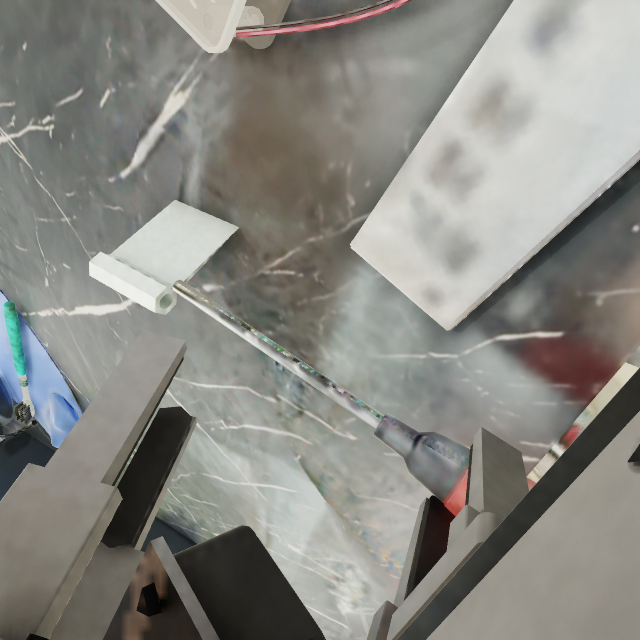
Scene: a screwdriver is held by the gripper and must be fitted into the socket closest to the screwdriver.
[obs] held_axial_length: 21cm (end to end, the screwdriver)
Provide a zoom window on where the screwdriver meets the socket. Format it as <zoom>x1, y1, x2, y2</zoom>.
<zoom>120, 230, 220, 330</zoom>
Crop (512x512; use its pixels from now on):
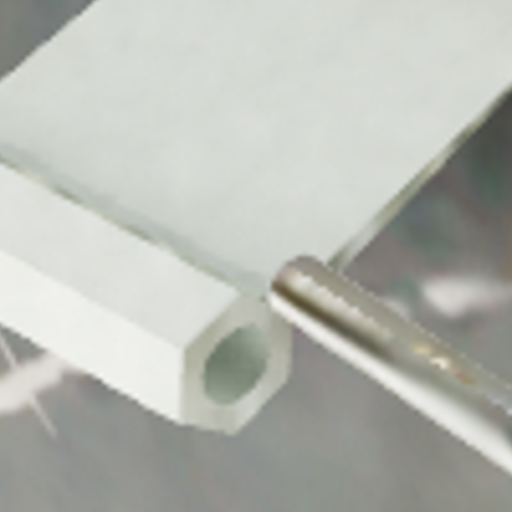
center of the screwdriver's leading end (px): (290, 279)
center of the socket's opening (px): (236, 365)
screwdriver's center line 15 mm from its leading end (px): (426, 374)
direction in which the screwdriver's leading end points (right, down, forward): [-0.79, -0.51, 0.33]
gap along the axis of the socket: 2.0 mm
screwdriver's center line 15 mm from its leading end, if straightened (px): (431, 353)
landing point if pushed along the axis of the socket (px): (272, 270)
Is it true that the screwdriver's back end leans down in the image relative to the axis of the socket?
yes
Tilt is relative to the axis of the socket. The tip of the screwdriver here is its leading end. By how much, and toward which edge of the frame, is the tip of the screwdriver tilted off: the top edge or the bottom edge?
6° toward the top edge
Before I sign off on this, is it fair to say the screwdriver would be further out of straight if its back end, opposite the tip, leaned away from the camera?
Yes
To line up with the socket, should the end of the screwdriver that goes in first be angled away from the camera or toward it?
away
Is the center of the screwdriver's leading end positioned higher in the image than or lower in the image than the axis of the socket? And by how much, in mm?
higher, 7.9 mm
